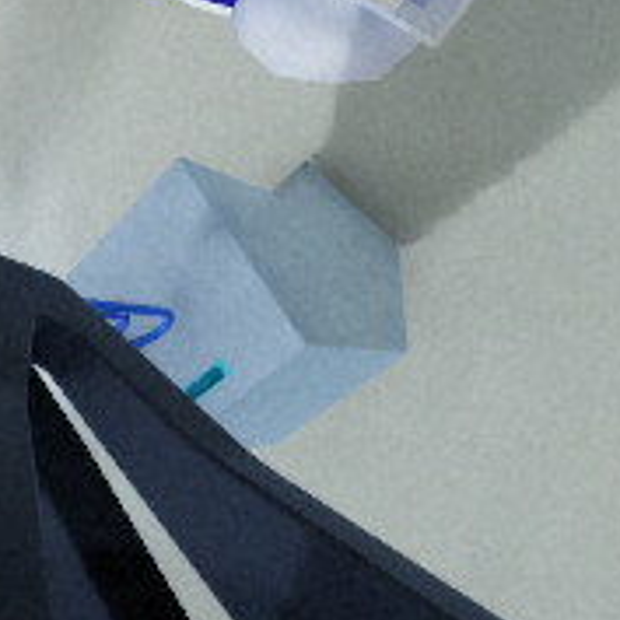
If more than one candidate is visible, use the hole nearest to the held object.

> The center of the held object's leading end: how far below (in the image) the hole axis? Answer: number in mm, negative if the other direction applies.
-9.1
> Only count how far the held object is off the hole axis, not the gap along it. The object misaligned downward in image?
No
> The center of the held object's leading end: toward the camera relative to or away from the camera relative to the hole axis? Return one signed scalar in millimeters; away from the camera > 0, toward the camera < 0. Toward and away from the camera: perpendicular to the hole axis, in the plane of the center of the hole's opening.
4.3
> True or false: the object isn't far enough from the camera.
False
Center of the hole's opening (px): (194, 391)
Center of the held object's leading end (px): (162, 331)
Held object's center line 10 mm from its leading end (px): (121, 328)
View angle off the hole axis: 34 degrees
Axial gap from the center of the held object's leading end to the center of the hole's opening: 2.6 mm
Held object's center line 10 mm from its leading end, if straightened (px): (121, 327)
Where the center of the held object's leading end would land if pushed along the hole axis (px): (172, 331)
